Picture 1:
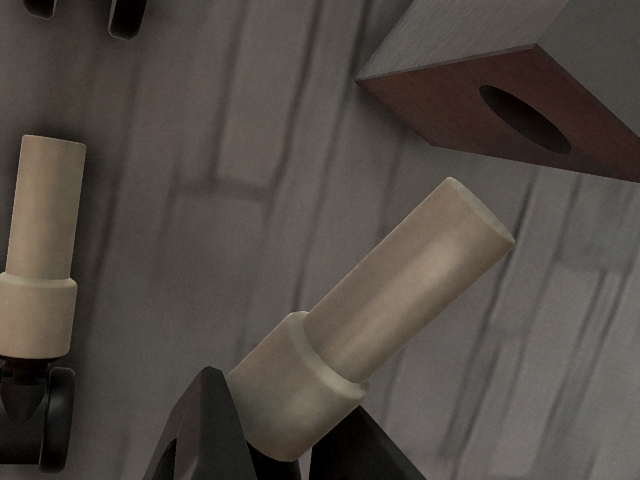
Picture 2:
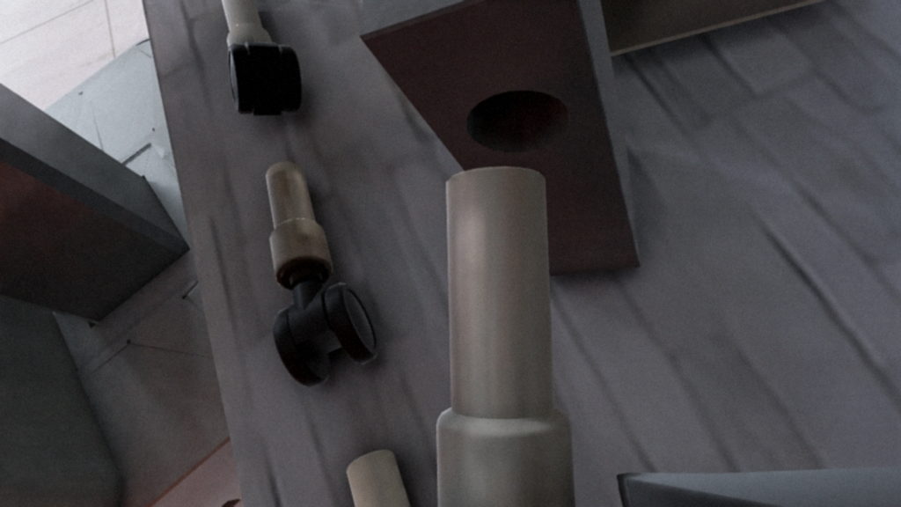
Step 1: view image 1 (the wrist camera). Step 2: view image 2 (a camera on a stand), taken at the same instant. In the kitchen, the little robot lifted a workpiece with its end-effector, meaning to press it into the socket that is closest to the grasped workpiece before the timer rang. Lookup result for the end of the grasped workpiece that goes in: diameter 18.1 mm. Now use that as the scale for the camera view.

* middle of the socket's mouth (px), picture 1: (524, 120)
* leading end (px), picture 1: (483, 209)
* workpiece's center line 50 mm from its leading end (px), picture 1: (282, 397)
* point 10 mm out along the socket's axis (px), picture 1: (489, 164)
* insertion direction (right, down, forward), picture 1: [0.61, -0.79, -0.06]
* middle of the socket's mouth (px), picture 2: (517, 124)
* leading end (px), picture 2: (494, 179)
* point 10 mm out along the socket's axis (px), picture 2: (518, 169)
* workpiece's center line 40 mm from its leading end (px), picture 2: (503, 436)
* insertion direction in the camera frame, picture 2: [0.02, -0.93, 0.36]
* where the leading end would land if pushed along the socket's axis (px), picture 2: (494, 85)
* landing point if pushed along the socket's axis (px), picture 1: (553, 119)
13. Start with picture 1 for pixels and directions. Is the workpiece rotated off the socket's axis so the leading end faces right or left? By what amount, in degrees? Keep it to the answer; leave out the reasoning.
right, 8°
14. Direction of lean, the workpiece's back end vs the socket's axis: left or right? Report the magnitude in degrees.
left, 8°
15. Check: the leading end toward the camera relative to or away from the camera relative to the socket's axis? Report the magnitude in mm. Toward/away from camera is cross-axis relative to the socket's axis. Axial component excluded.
toward, 11.7 mm
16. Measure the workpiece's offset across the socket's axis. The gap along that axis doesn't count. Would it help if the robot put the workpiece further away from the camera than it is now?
Yes
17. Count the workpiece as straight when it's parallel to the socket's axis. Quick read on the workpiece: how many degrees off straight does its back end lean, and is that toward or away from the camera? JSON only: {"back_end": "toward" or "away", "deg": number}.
{"back_end": "away", "deg": 13}
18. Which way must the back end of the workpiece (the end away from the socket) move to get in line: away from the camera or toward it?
Toward it
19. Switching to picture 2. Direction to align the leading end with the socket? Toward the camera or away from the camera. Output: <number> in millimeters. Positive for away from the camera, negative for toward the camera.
11.6
